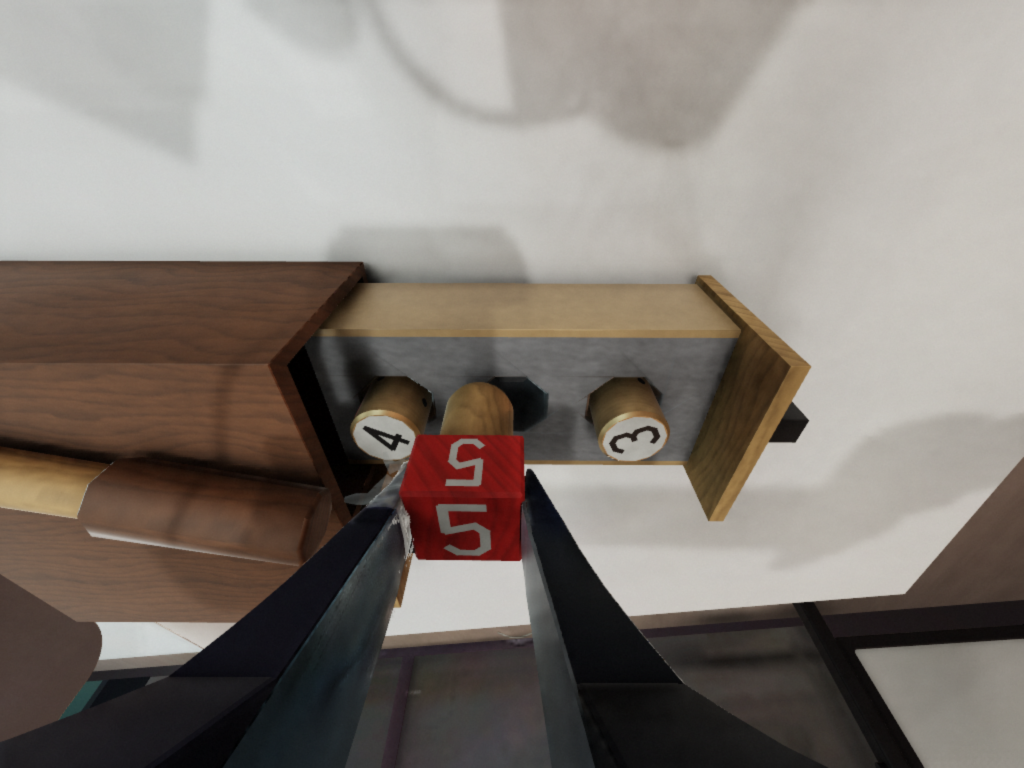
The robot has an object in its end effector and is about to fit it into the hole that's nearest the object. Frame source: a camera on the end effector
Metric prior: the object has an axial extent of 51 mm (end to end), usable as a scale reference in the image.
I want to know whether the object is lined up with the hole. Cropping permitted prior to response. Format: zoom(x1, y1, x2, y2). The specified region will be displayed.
zoom(300, 280, 610, 590)
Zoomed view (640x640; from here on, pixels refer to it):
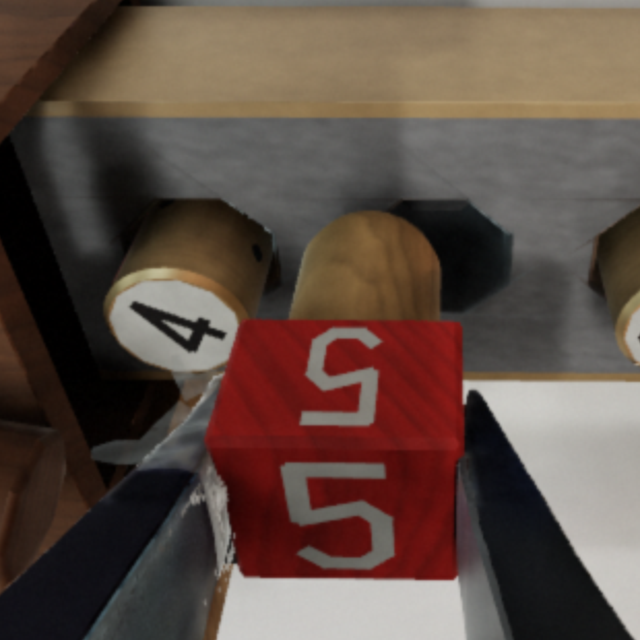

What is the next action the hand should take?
Move the object 11.3 mm to the right and 6.2 mm away from the viewer. Then push it straight in.
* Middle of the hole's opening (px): (434, 261)
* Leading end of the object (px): (373, 258)
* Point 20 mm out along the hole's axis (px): (433, 337)
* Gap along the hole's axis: 7.4 mm
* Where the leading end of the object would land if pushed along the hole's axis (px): (375, 232)
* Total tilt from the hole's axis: 1 degree
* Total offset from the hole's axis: 12.9 mm
